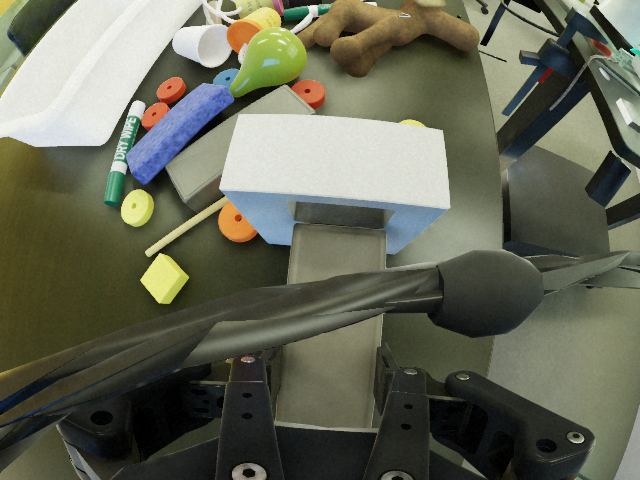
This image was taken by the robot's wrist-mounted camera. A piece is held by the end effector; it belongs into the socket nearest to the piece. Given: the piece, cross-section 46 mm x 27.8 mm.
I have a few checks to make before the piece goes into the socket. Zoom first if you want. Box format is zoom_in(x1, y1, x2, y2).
zoom_in(190, 130, 530, 470)
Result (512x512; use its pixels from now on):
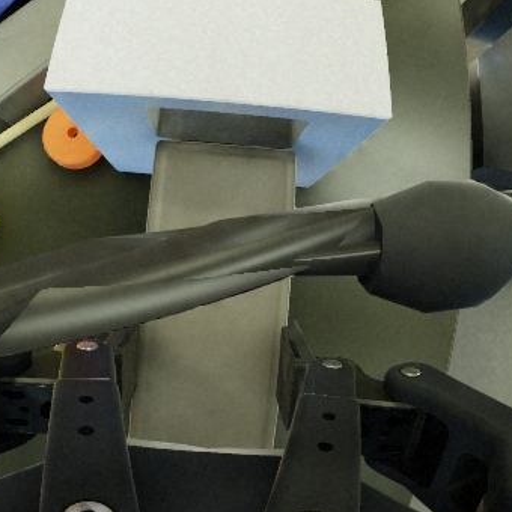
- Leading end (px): (224, 154)
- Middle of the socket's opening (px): (225, 129)
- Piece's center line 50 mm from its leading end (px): (213, 299)
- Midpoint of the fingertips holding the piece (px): (210, 340)
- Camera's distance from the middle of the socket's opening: 13.5 cm

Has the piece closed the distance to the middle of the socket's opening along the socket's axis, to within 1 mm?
No
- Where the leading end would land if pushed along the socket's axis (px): (225, 143)
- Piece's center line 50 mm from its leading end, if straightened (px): (211, 298)

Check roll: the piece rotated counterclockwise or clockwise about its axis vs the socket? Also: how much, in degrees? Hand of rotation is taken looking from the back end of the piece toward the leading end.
Clockwise, 1 degree

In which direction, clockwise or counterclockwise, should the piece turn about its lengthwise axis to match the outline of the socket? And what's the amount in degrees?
Counterclockwise, 1 degree

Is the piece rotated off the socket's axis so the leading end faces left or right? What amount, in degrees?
Left, 1 degree

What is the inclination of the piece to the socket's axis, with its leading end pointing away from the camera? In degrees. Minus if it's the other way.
0

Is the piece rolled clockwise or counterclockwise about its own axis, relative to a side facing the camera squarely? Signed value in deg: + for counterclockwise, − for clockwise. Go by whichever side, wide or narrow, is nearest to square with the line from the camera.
-3

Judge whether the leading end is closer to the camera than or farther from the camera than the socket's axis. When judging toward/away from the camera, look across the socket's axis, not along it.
Farther
